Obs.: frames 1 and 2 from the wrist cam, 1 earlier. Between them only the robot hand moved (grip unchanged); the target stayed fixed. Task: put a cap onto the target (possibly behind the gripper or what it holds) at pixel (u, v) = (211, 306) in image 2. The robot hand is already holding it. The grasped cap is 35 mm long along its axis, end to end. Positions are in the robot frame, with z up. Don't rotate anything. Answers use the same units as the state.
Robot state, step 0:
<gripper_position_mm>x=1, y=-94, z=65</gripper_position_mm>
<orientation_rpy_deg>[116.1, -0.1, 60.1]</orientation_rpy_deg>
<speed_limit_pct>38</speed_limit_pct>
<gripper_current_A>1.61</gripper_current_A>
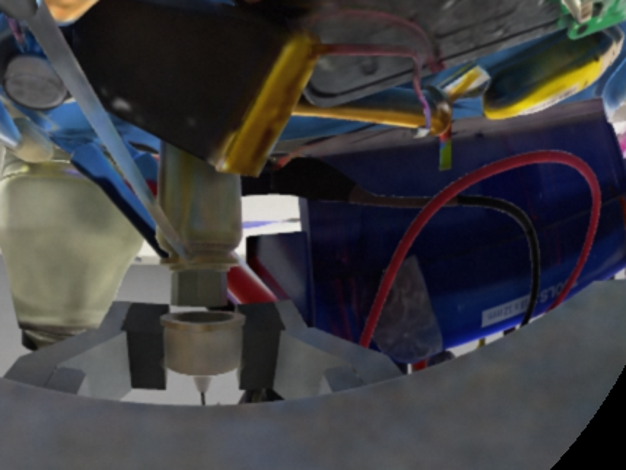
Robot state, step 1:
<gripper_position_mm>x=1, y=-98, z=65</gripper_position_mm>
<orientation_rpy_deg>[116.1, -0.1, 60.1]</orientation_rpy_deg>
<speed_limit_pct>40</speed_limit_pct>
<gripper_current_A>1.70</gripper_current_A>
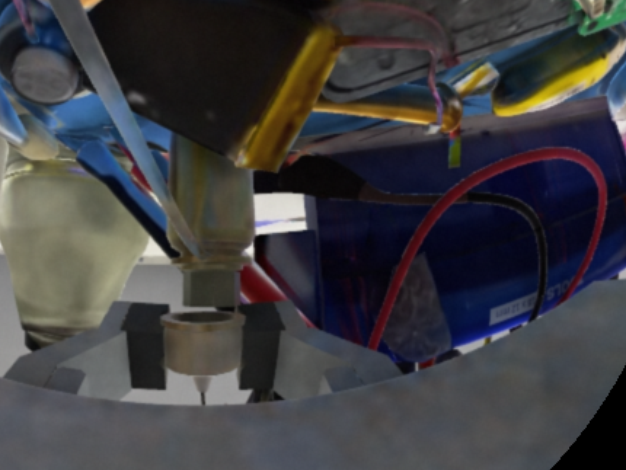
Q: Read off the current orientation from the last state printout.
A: [116.1, -0.1, 60.1]
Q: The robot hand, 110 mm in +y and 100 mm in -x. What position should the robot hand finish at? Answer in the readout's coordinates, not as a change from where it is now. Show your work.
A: Now at x=1, y=-98, z=65
Move by x=-100, y=110, z=0
x: 1 - 100 = -99
y: -98 + 110 = 12
z: 65 + 0 = 65
So: x=-99, y=12, z=65
